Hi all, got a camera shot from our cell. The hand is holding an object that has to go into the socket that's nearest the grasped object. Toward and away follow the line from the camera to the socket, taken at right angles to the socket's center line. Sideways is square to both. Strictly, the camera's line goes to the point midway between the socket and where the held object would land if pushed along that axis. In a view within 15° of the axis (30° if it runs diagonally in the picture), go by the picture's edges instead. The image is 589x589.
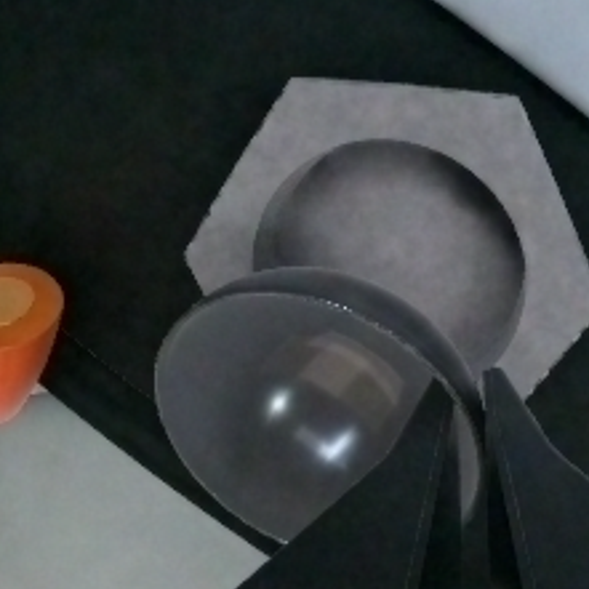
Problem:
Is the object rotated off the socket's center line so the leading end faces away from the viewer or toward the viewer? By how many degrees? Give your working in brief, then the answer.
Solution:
Leading end at (366, 345)
20 mm back along its center line: (323, 419)
If it were straight, that would be at (339, 393)
The difference has a component of 33.6 px away from the viewer
At about 5.94 px/mm, that's 33.6 / 5.94 = 5.7 mm
Its tail end leans asin(5.7 / 20) = 17° that way, so its leading end points toward the viewer
So: 17 degrees toward
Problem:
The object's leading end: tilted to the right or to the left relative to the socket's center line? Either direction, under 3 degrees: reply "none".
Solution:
none
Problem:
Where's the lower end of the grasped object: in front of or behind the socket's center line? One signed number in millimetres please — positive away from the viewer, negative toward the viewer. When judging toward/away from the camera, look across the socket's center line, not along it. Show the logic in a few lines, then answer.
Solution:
Leading end at (366, 345), socket at (385, 278)
Gap along the axis ≈ 4.8 mm
Pushed straight in, it lands at (371, 336)
Its miss has a component of 56.5 px away from the viewer
Scale that way ≈ 5.41 px/mm
Offset = 56.5 / 5.41 = 10.4 mm
So: 10.4
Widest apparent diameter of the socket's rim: 280 px
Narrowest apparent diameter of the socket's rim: 259 px
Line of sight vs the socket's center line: 18 degrees
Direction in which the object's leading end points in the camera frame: [0.26, -0.54, 0.80]
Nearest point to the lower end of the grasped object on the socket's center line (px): (380, 286)
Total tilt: 16 degrees
